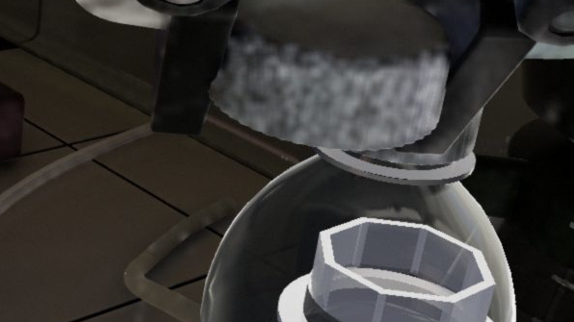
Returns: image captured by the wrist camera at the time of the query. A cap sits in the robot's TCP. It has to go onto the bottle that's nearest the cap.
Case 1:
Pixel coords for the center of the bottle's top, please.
(405, 256)

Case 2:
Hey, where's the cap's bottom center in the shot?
(320, 99)

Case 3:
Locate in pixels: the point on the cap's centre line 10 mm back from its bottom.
(334, 26)

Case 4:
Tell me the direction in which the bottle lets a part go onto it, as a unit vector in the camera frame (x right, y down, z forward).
[-0.09, 0.89, 0.44]

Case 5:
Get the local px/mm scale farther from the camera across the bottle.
3.2

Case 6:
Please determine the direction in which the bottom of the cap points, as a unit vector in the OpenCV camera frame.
[-0.08, 0.87, 0.49]

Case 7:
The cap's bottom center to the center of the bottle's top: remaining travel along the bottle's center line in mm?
22.1 mm

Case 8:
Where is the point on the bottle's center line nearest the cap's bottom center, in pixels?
(439, 108)

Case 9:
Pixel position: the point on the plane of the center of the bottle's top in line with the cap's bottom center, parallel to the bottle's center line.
(293, 249)

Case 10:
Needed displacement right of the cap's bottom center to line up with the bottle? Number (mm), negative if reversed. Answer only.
15.0

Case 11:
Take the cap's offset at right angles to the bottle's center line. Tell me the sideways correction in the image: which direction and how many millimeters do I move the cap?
Right, 15.0 mm

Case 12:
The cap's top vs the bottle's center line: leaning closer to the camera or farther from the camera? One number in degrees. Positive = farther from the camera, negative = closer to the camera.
-3.3

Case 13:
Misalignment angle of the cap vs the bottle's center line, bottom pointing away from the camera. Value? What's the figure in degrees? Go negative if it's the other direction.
3.3

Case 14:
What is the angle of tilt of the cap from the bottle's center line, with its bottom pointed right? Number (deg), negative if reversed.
-0.4

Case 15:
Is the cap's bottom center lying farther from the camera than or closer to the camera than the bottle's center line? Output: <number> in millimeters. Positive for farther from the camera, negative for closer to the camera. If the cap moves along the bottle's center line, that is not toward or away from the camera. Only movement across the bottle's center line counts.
-4.9

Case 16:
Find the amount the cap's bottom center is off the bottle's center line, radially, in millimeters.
15.8 mm
